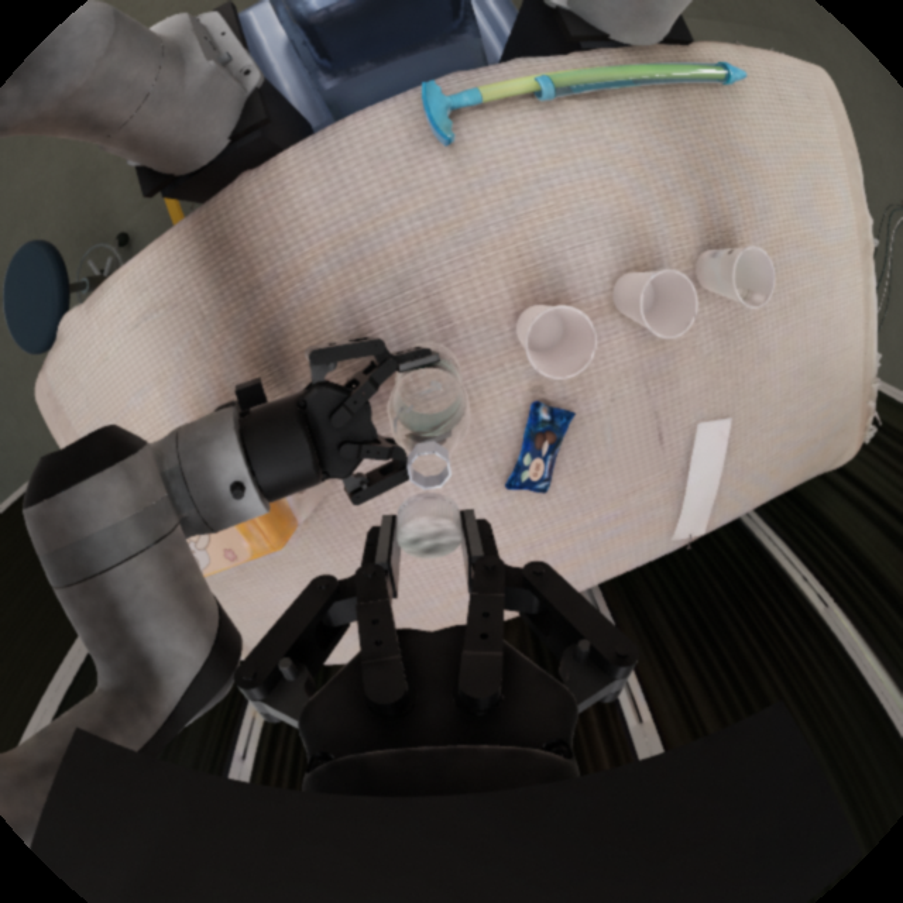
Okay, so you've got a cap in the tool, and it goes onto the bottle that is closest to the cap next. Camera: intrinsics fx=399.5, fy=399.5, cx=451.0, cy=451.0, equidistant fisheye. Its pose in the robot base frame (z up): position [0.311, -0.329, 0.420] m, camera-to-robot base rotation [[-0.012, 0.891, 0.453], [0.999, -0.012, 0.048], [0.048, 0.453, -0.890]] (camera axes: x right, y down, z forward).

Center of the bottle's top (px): [429, 471]
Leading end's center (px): [428, 514]
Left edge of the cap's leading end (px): [397, 515]
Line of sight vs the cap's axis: 48 deg
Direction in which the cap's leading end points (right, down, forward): [-0.07, -0.63, 0.77]
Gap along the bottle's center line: 36.7 mm
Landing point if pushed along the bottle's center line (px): [428, 477]
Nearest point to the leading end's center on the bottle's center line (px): [429, 507]

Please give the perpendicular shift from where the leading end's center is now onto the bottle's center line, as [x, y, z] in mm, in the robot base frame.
[-4.2, 0.4, 0.0]

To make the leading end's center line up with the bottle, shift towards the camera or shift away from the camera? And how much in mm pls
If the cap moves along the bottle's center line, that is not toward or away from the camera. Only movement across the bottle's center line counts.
Towards, 4.2 mm

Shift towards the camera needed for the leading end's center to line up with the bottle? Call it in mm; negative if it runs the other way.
+4.2

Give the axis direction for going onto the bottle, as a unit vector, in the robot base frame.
[0.00, 0.00, -1.00]

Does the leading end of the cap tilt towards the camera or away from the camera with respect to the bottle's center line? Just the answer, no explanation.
Towards

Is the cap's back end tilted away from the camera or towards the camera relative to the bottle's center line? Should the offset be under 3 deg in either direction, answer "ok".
Away

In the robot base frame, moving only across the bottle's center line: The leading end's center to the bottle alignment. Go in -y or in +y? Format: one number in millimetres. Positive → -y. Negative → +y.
-0.4
